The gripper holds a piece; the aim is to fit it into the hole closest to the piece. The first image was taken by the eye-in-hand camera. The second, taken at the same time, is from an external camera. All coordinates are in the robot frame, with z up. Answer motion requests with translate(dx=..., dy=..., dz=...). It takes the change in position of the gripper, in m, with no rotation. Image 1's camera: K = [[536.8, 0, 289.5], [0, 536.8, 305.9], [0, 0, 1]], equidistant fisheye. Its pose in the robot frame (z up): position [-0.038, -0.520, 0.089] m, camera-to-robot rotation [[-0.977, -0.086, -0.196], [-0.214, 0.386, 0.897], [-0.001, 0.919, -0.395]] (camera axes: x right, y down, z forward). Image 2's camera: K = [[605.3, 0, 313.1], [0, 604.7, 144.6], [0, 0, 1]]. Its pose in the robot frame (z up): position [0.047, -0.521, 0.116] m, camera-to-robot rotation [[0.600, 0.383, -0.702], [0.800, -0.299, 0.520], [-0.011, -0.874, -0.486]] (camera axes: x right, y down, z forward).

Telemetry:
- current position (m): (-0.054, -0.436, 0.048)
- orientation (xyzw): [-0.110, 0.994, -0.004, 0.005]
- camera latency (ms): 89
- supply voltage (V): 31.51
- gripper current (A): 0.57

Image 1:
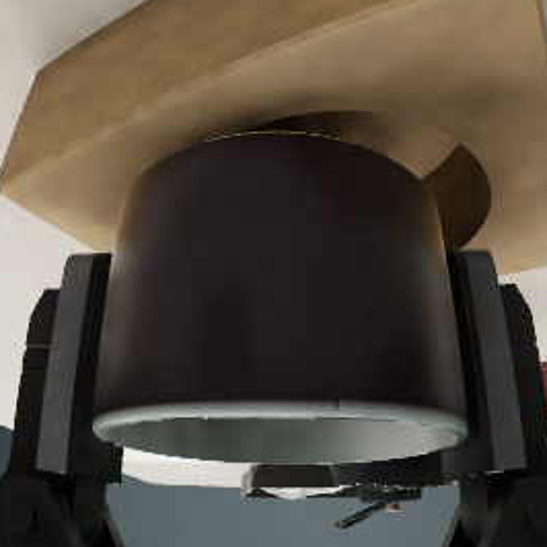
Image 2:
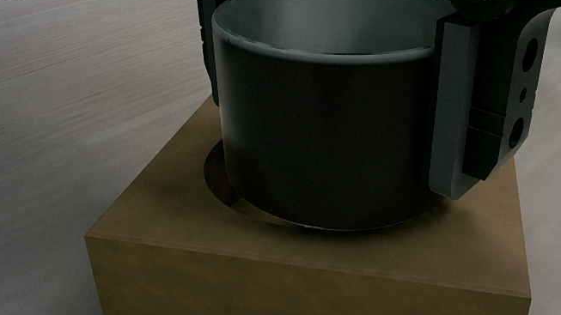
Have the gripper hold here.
translate(dx=0.000, dy=0.000, dz=0.000)
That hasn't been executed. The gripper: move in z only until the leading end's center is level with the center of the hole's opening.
translate(dx=0.000, dy=0.000, dz=-0.003)
